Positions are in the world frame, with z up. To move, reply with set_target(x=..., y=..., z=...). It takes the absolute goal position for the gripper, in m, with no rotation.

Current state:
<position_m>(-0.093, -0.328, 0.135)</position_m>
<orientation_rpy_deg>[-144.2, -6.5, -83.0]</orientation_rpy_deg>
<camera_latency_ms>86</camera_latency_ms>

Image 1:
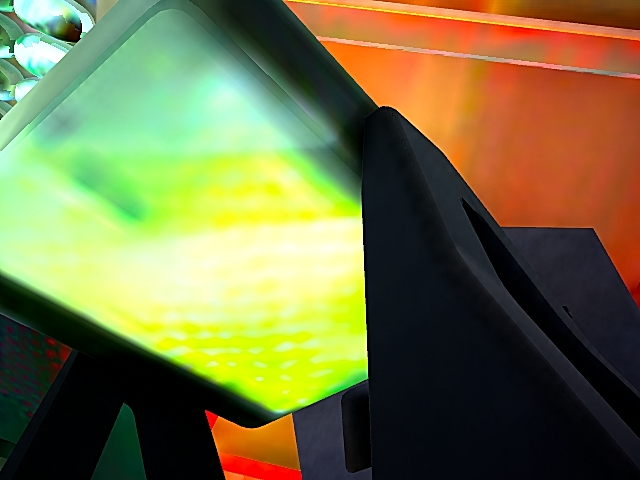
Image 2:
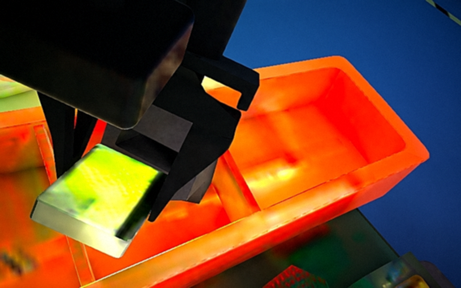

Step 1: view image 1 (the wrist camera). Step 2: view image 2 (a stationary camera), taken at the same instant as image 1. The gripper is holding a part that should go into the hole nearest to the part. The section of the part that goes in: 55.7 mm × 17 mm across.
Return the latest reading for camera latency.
86 ms

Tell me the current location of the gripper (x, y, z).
(-0.093, -0.328, 0.135)
